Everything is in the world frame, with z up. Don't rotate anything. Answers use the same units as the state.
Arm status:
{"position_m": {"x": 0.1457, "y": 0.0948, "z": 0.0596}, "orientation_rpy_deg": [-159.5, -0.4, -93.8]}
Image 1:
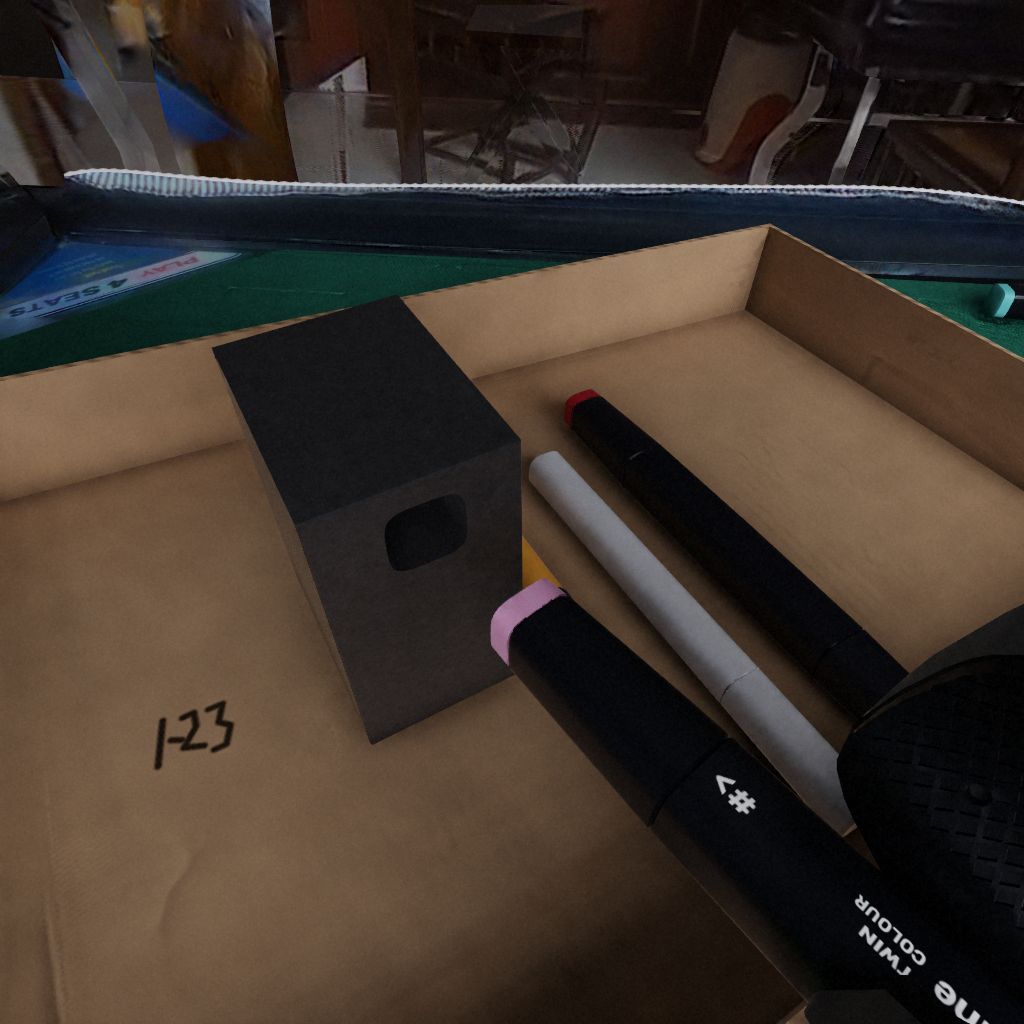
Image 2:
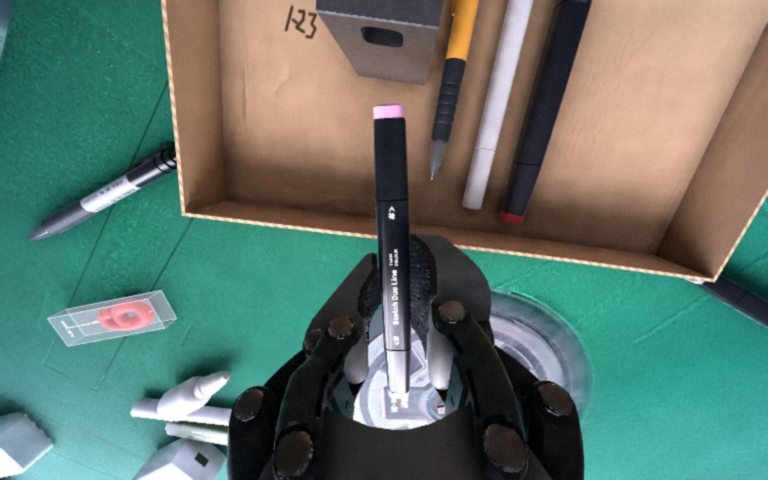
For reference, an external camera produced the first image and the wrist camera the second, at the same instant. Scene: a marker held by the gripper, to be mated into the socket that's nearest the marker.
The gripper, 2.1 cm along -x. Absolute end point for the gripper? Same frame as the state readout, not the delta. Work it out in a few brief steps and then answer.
Now at {"x": 0.1457, "y": 0.0948, "z": 0.0596}
Move by {"x": -0.0210, "y": 0.0000, "z": 0.0000}
x: 0.1457 - 0.0210 = 0.1247
y: 0.0948 + 0.0000 = 0.0948
z: 0.0596 + 0.0000 = 0.0596
Answer: {"x": 0.1247, "y": 0.0948, "z": 0.0596}
